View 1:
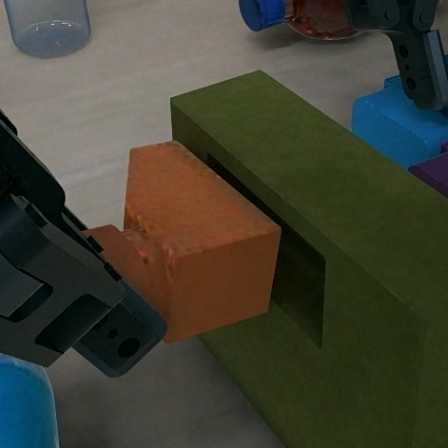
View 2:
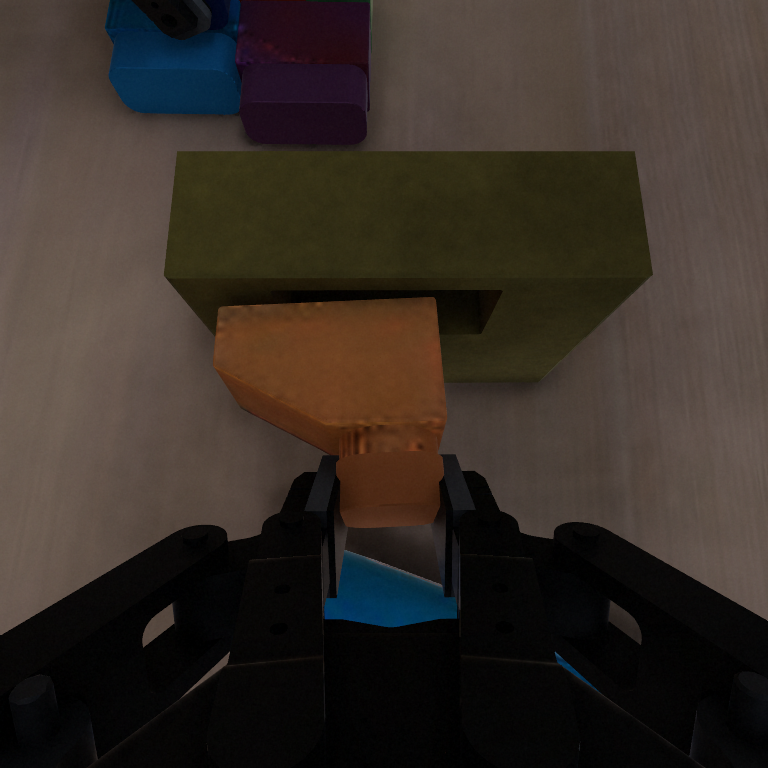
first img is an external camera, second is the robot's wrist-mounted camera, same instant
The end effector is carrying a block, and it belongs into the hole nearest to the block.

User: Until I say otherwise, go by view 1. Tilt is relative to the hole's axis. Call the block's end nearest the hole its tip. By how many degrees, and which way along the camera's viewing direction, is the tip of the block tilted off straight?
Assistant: 8.4° away from the camera
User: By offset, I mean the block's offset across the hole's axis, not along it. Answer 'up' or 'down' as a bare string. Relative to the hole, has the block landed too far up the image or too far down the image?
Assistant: up
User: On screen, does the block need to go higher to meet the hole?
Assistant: No
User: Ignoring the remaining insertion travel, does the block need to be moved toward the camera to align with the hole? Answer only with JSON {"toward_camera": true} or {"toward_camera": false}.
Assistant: {"toward_camera": true}
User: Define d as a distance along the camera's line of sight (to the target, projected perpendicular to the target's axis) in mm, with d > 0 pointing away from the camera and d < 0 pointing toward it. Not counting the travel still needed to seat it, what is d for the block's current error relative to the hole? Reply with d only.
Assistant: 12
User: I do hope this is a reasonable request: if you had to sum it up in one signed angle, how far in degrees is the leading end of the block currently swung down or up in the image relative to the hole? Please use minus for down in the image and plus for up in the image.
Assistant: -5.4°
